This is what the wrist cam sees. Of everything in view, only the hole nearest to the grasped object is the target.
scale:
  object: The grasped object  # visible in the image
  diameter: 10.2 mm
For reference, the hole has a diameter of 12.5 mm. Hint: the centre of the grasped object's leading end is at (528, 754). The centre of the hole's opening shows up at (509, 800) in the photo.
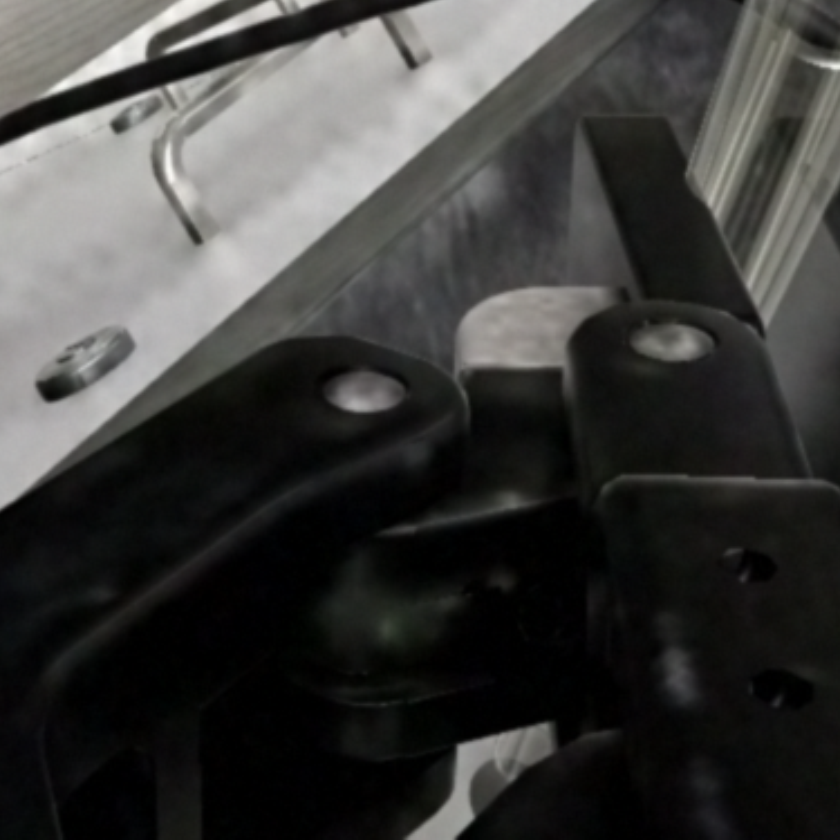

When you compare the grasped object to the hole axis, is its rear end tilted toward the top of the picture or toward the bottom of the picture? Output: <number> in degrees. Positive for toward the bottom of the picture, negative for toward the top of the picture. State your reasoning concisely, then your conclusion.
Leading end at (528, 754)
50 mm back along its center line: (564, 666)
If it were straight, that would be at (682, 630)
The difference has a component of 42.0 px toward the bottom of the picture
At about 7.64 px/mm, that's 42.0 / 7.64 = 5.5 mm
Its rear end leans asin(5.5 / 50) = 6° that way, so its leading end points toward the top of the picture
So: 6
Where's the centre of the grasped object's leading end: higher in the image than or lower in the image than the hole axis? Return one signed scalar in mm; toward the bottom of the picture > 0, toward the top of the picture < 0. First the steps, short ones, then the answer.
Leading end at (528, 754), hole at (509, 800)
Gap along the axis ≈ 2.6 mm
Pushed straight in, it lands at (521, 759)
Its miss has a component of 42.3 px toward the top of the picture
Scale that way ≈ 6.85 px/mm
Offset = 42.3 / 6.85 = 6.2 mm
So: -6.2
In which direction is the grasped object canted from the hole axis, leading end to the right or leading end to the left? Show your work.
Leading end at (528, 754)
50 mm back along its center line: (564, 666)
If it were straight, that would be at (682, 630)
The difference has a component of 113.3 px to the left
At about 7.3 px/mm, that's 113.3 / 7.3 = 15.5 mm
Its rear end leans asin(15.5 / 50) = 18° that way, so its leading end points to the right
So: right
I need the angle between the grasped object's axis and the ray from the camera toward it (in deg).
13°
